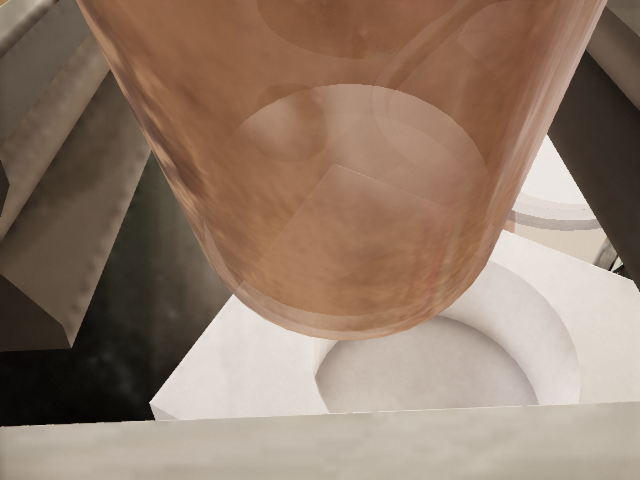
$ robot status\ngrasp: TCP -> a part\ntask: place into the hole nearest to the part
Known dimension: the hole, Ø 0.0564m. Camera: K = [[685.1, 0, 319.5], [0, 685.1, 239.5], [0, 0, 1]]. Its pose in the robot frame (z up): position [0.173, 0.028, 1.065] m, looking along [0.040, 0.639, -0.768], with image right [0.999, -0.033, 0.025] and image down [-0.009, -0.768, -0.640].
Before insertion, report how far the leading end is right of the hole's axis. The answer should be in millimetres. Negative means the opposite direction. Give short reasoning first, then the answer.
Leading end at (347, 211), hole at (444, 351)
Gap along the axis ≈ 36.4 mm
Pushed straight in, it lands at (338, 323)
Its miss has a component of 109.4 px left
Scale that way ≈ 4.71 px/mm
Offset = 109.4 / 4.71 = 23.2 mm
=> -23.2

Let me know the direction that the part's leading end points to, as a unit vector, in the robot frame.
[0.08, 0.13, -0.99]

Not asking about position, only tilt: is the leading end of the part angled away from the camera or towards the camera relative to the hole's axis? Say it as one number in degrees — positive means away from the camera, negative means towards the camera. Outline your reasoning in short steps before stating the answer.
If it were straight, the part would be seen about 42° from end-on
It's seen about 35° from end-on
Its top leans 42 - 35 = 7° towards the camera, so its leading end points away from the camera
=> 7

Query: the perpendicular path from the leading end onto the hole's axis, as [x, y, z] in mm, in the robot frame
[22.1, -7.2, 0.0]

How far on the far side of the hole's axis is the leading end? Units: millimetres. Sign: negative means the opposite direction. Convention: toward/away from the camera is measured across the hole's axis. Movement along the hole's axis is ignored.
1.2

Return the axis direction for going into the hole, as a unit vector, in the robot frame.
[0.00, 0.00, -1.00]

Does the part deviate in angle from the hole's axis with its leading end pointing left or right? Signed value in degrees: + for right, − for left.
2

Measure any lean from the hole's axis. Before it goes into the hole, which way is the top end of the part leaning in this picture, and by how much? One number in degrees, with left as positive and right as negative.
2°

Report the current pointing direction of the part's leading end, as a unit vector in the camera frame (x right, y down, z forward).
[0.05, 0.54, 0.84]

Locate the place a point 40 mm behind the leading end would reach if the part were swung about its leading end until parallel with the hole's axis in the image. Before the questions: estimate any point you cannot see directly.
(364, 6)
